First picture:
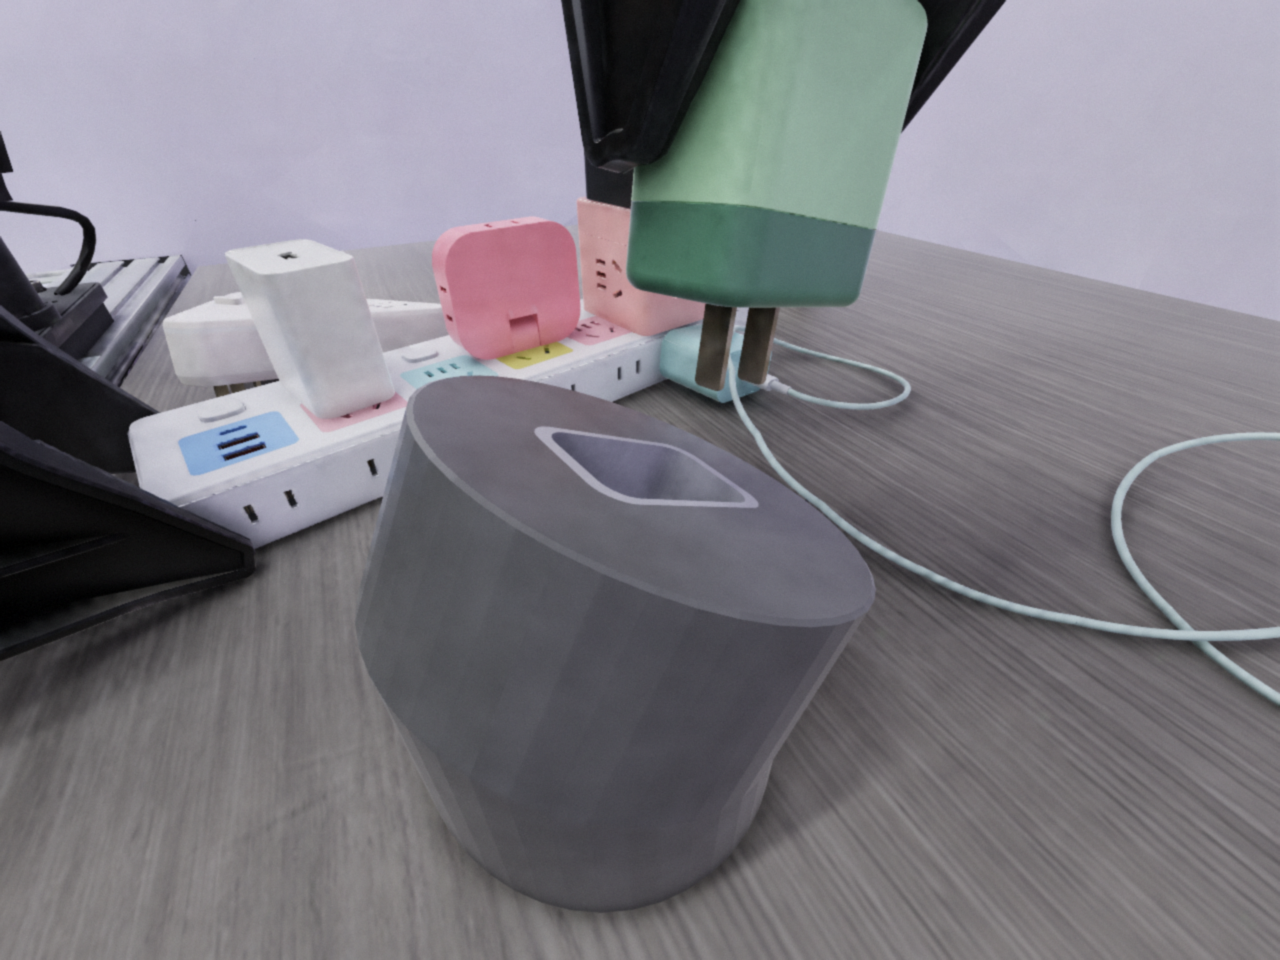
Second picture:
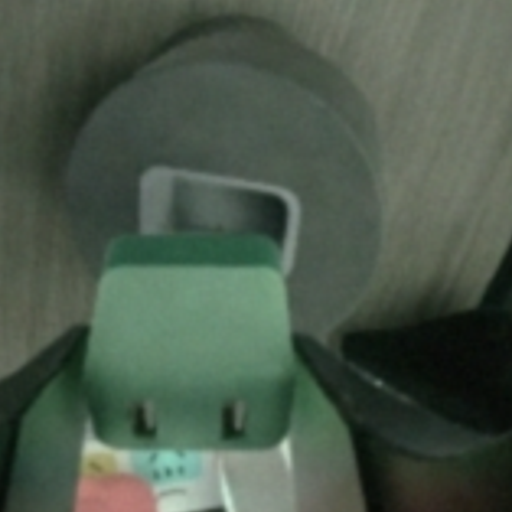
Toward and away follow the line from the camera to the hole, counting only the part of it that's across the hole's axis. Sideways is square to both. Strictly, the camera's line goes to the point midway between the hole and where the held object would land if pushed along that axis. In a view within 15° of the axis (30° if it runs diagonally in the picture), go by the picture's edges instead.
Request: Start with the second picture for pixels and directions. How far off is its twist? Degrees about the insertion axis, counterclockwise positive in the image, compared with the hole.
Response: +2.8
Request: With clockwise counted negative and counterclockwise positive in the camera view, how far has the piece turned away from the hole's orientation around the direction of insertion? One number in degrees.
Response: +2.8°
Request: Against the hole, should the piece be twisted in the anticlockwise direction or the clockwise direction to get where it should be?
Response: clockwise
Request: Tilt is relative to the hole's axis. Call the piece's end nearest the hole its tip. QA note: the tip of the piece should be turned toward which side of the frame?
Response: Right
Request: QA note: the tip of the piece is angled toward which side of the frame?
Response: Left
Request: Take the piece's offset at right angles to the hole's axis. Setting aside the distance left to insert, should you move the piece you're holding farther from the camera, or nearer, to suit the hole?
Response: Farther
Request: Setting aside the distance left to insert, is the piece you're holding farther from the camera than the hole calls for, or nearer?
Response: Nearer
